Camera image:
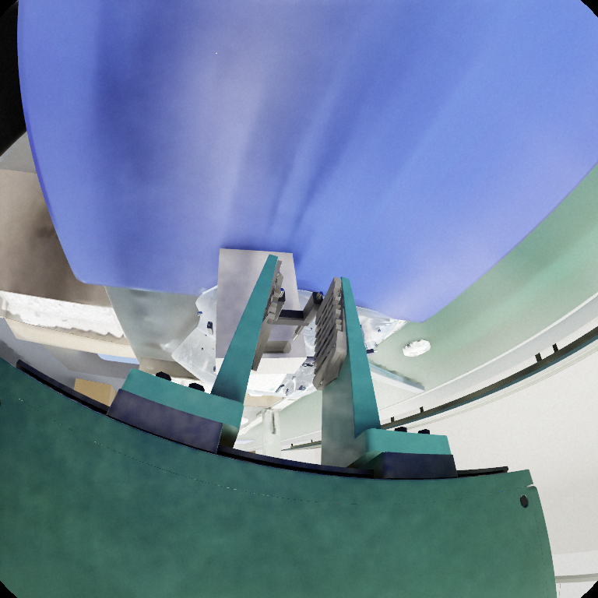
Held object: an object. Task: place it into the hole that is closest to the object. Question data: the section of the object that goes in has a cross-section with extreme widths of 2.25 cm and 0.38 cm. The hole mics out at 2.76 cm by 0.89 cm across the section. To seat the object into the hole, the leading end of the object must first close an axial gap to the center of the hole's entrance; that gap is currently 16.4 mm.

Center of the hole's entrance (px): (270, 347)
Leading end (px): (279, 337)
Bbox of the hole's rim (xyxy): [249, 340, 291, 353]
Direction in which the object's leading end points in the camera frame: [-0.27, 0.54, 0.80]
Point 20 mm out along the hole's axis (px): (276, 334)
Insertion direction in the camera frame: [-0.25, 0.53, 0.81]
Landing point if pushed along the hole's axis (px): (274, 348)
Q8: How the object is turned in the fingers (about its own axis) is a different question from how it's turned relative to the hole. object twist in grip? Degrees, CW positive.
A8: -14°
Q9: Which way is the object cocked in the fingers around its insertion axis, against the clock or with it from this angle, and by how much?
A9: Against the clock, 14°
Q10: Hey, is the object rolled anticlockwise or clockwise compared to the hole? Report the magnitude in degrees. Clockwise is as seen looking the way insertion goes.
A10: Clockwise, 2°
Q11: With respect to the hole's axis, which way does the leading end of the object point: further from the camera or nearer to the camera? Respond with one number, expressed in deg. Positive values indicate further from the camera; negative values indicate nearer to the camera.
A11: -1
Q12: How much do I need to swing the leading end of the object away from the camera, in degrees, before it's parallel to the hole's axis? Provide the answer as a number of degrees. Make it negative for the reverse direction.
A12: 1
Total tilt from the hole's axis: 2°
